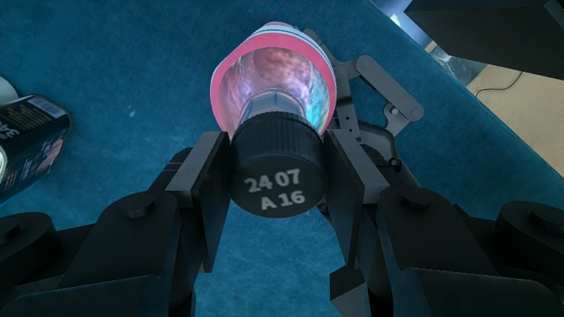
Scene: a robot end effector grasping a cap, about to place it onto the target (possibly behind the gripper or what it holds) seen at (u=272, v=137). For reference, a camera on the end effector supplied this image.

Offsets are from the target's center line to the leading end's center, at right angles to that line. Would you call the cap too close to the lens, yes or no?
No
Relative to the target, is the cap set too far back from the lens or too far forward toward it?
Too far back from the lens, 2.0 mm.
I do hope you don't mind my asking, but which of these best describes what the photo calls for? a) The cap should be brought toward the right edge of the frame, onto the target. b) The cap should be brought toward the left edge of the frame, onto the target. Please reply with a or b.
b
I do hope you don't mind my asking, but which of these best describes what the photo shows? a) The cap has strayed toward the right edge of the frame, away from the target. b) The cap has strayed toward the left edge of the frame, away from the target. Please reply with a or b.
a
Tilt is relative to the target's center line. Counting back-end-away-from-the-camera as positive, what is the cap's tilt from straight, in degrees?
17 degrees
